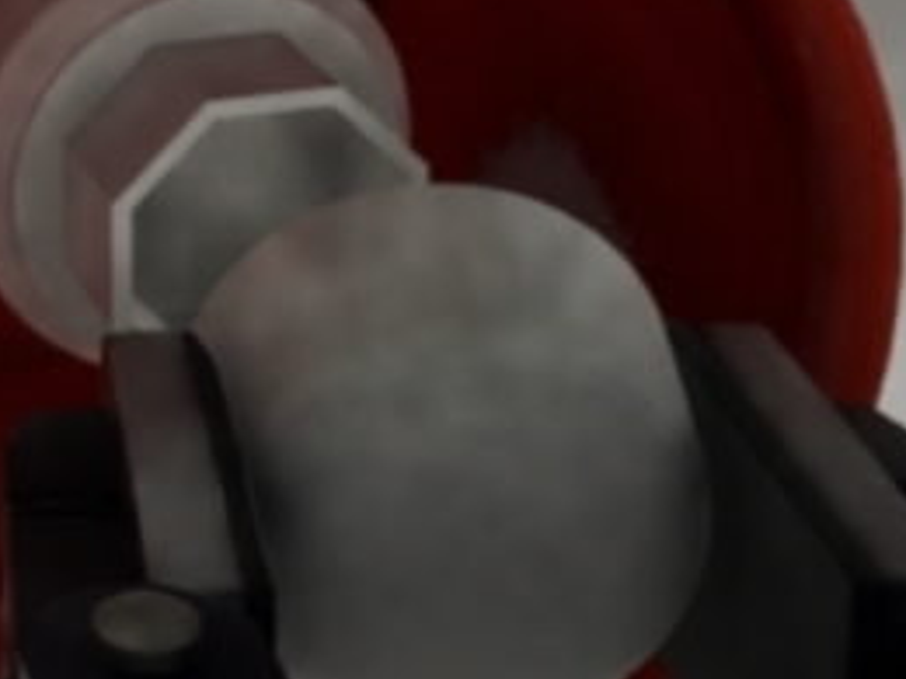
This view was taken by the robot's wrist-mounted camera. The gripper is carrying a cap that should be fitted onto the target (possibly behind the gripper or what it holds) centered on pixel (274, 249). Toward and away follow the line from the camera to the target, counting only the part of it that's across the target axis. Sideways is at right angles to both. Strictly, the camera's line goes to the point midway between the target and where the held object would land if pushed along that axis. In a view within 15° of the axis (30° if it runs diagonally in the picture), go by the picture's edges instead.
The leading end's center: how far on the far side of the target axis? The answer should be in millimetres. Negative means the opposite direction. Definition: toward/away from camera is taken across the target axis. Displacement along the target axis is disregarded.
0

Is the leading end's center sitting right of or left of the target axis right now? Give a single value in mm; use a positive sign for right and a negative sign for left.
0

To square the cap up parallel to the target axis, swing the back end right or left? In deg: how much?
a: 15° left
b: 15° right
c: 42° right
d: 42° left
b

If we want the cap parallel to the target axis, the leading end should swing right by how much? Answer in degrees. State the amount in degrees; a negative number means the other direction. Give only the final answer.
-15

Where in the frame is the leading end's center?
(420, 400)

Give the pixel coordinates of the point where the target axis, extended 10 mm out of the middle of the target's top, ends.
(328, 309)

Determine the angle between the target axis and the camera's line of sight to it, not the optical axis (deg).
33°

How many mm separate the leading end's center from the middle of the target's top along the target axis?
24 mm

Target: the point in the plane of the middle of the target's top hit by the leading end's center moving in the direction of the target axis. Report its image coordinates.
(279, 244)

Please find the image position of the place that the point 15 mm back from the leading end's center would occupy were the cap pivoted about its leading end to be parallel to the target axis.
(528, 520)
